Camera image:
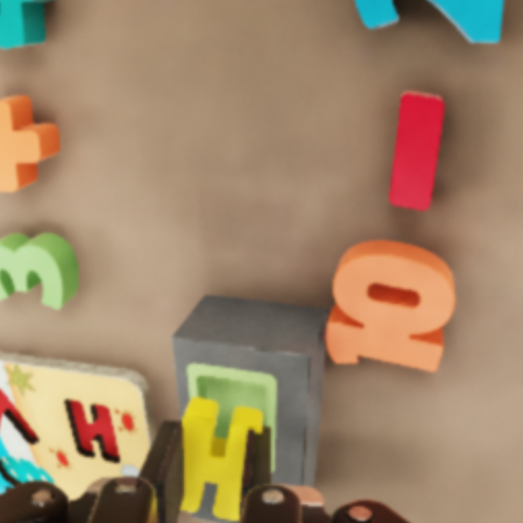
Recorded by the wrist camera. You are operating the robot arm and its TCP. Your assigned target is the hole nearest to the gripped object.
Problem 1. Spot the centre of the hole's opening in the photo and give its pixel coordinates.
x=232, y=421

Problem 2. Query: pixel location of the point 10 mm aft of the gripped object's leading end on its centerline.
x=214, y=465

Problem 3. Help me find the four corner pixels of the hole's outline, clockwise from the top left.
x=195, y=374, x=267, y=385, x=266, y=464, x=202, y=452

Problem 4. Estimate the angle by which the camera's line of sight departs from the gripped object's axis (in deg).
28 deg

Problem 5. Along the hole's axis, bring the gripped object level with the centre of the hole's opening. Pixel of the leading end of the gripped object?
x=233, y=420

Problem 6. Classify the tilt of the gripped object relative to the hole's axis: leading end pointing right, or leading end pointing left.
left

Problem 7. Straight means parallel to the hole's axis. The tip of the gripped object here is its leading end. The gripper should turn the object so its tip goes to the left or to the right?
So the tip goes to the right.

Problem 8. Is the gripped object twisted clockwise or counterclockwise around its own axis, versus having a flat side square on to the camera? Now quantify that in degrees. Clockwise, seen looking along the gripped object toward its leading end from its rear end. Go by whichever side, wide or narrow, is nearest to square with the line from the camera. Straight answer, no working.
counterclockwise, 2 deg

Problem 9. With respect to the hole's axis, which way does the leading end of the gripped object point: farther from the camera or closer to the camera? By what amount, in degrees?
farther, 18 deg

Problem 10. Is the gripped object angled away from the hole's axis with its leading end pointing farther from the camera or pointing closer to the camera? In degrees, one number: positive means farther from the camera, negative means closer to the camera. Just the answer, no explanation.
18

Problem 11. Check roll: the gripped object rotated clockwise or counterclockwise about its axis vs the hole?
clockwise

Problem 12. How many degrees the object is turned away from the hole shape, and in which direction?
9° clockwise

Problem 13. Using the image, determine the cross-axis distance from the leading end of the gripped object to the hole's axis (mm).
0.5 mm

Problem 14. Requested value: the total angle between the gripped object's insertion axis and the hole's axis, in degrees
19 deg
